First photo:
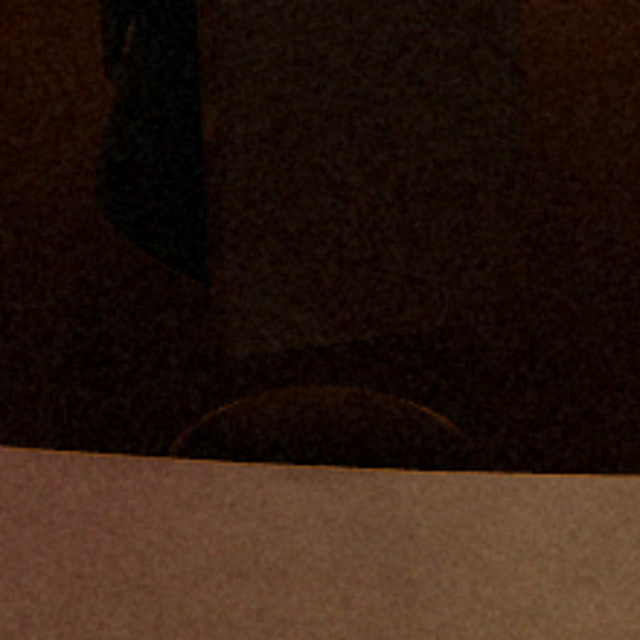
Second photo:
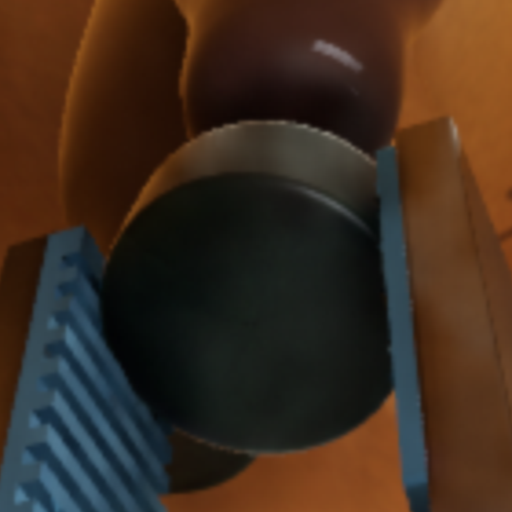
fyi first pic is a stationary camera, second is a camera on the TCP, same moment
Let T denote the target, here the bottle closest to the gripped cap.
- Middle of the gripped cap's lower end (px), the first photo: [283, 231]
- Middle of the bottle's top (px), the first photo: [322, 437]
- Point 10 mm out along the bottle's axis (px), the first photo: [322, 325]
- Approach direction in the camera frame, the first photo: [0.00, 0.89, 0.46]
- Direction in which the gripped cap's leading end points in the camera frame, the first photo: [-0.25, 0.88, 0.40]
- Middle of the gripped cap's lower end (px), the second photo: [275, 254]
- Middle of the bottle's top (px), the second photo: [289, 133]
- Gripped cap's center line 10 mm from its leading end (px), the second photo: [261, 299]
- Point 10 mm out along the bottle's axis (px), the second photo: [283, 186]
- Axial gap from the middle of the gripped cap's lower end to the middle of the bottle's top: 18 mm
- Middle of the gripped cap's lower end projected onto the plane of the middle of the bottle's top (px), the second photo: [284, 155]
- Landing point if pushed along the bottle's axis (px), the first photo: [283, 431]

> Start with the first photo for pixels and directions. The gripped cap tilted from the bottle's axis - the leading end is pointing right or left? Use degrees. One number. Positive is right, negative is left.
-14

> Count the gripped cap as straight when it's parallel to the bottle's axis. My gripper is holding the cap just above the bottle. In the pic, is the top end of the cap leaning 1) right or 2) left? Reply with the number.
1

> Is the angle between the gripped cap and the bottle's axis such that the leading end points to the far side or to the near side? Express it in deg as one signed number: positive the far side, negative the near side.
-3

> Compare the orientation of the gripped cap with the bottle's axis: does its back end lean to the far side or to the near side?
Far side

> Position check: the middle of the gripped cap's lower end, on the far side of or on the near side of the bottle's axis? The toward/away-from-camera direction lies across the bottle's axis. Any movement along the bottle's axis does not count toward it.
Far side
